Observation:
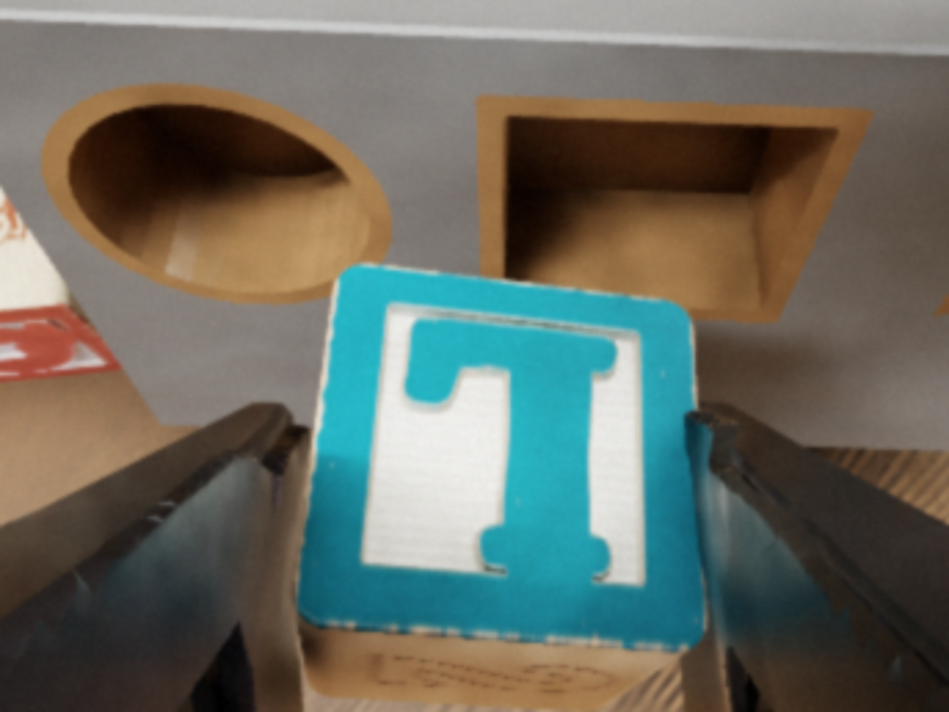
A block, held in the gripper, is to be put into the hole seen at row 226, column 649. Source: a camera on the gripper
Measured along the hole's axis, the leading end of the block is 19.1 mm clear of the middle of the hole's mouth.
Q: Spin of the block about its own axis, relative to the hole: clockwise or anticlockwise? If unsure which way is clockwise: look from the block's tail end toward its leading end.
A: clockwise

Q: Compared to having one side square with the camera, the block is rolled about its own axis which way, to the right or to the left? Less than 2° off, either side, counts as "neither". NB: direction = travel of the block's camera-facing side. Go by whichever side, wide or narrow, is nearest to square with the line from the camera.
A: right

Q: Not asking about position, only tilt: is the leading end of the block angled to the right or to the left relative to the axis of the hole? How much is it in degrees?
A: 0°

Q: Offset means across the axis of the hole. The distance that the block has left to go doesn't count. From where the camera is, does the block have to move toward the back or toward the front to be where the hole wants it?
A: back

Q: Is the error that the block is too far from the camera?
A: No

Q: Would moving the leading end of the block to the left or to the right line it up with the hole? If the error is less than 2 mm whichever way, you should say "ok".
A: right

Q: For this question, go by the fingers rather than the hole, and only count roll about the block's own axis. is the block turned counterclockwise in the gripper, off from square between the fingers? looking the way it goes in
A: no
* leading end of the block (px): [495, 361]
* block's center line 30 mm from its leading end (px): [479, 674]
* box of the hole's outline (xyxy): [502, 115, 840, 311]
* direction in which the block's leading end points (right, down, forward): [0.03, -0.90, 0.43]
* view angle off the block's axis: 61°
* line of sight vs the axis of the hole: 52°
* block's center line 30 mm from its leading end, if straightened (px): [481, 671]
